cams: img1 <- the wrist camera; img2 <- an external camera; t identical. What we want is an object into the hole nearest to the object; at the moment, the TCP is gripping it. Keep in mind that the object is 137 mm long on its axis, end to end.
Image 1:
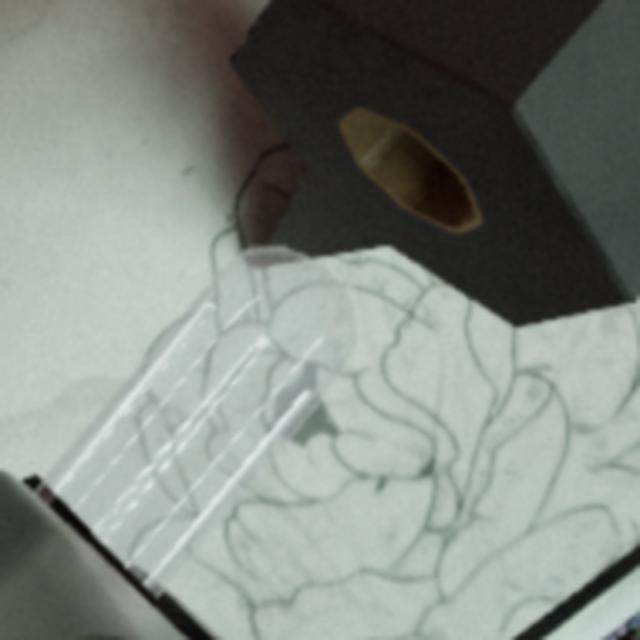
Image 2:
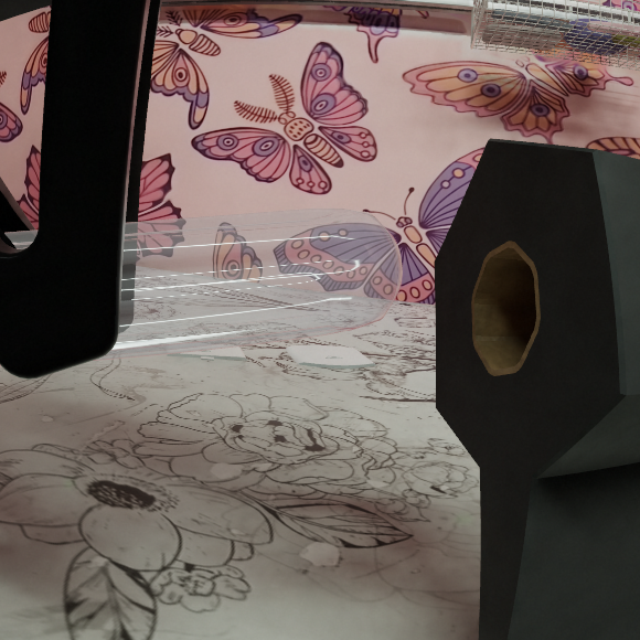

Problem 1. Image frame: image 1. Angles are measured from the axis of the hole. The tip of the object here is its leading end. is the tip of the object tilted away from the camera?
no

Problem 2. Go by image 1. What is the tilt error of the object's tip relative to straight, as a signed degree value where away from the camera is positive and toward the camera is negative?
-12°

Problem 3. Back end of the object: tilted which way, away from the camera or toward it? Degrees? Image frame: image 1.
Away from the camera, 12°

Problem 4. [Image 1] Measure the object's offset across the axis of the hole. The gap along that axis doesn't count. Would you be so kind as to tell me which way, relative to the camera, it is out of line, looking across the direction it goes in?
Toward the camera

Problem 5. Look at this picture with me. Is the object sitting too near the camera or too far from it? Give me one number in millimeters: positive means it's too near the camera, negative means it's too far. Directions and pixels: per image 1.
+6 mm

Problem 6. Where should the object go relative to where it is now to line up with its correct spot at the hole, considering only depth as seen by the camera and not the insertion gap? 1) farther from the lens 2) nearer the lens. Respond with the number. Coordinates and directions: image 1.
1
